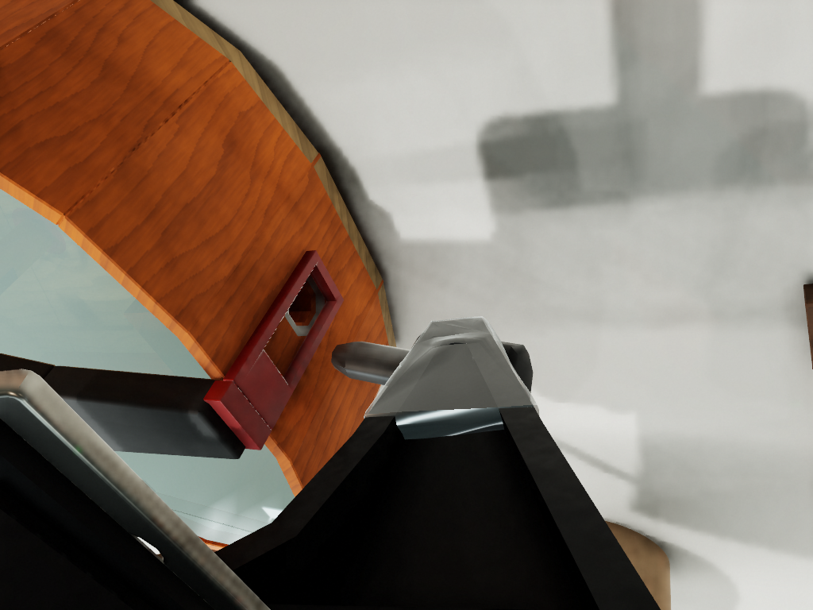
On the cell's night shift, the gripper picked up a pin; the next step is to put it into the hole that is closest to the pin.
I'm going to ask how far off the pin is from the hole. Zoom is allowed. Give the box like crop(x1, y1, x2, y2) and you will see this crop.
crop(190, 210, 490, 510)
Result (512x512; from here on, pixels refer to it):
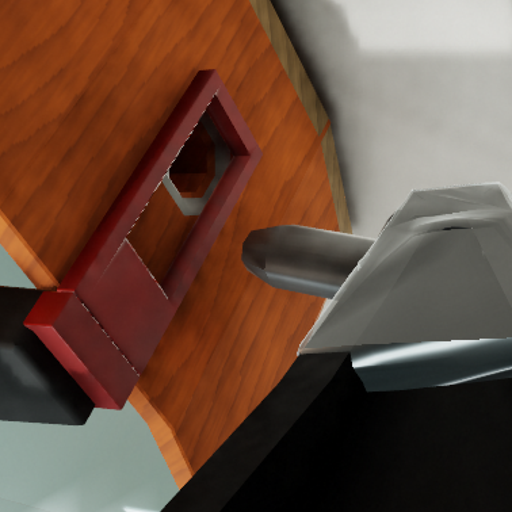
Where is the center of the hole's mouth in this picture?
(192, 195)
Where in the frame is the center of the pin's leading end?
(251, 249)
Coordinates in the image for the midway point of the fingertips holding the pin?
(487, 237)
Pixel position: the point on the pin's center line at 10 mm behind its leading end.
(316, 261)
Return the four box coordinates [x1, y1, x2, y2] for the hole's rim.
[129, 101, 246, 294]
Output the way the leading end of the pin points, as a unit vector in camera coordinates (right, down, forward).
[-0.87, -0.12, 0.48]
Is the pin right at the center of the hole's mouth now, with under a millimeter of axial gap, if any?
no
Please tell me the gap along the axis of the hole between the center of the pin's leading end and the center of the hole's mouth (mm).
4.8 mm
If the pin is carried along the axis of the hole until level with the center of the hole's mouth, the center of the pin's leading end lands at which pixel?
(222, 249)
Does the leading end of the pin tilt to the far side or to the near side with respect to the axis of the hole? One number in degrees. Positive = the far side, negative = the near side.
1
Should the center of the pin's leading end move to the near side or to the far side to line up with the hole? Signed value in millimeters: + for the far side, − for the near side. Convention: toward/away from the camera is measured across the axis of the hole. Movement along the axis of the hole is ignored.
-6.5
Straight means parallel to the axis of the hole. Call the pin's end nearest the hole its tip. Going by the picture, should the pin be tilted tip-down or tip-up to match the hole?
tip-down
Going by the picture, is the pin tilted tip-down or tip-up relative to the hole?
tip-up
